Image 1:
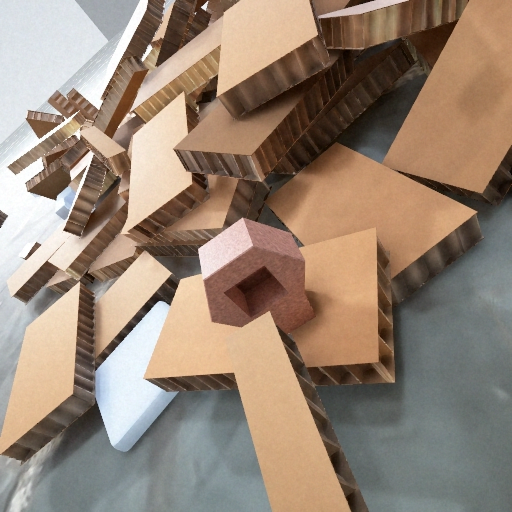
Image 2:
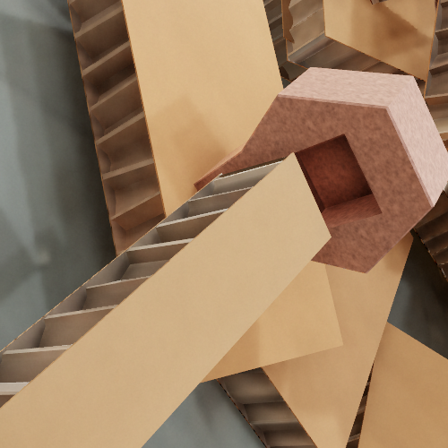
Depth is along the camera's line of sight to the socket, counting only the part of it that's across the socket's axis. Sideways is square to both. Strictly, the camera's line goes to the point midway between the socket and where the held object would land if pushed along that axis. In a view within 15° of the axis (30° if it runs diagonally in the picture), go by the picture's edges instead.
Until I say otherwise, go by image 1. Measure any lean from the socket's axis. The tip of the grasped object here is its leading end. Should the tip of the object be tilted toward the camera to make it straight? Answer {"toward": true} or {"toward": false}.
{"toward": false}

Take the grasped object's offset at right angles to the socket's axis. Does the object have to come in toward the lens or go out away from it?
in

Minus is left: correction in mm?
5.5 mm

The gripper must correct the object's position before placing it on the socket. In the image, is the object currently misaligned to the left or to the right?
To the left

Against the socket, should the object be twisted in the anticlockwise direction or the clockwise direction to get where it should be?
anticlockwise

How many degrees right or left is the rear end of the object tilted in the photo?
3° right.
